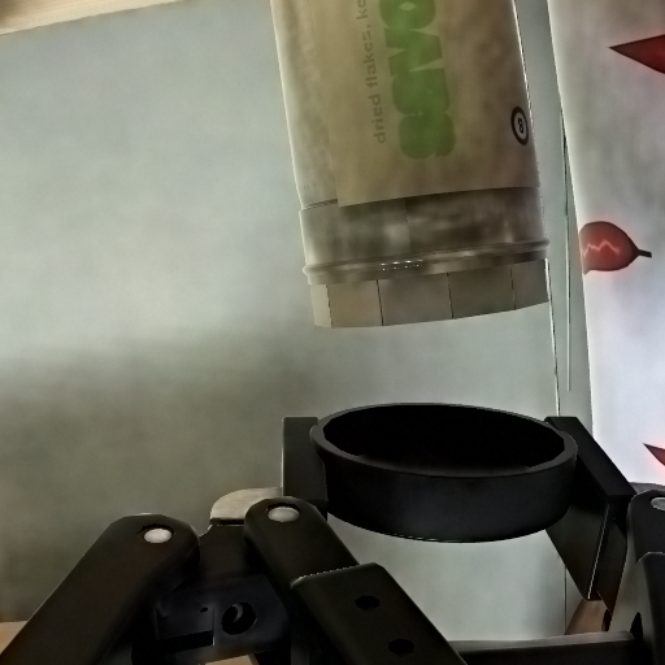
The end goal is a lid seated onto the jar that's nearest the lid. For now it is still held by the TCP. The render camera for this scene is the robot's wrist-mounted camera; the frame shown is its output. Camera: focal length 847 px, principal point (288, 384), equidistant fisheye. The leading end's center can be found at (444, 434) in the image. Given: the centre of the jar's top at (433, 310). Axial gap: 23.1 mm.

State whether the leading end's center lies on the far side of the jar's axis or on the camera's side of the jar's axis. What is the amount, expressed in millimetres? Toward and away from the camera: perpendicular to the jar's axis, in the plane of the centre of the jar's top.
Can't tell exactly from this view: somewhere between 5 mm to the camera's side and 8 mm to the far side. A closer look or another angle would help.
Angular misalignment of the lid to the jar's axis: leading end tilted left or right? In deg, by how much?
right, 9.1°
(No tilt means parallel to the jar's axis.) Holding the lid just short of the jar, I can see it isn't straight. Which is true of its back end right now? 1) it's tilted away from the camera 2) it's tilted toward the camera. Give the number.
1
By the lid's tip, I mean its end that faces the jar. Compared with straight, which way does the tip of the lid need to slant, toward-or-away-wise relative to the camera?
Away from the camera
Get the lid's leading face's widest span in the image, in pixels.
266 px
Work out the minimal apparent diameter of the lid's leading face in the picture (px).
74 px
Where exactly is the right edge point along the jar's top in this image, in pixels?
(549, 297)
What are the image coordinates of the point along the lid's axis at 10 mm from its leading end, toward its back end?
(440, 484)
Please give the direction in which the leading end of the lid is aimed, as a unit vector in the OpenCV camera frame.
[0.02, -0.98, -0.22]
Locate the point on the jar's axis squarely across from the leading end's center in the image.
(445, 431)
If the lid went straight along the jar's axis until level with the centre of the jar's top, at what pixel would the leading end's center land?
(431, 311)
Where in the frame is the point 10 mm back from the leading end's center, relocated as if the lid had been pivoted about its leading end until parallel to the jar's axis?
(449, 485)
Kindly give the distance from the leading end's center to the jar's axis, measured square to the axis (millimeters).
2 mm
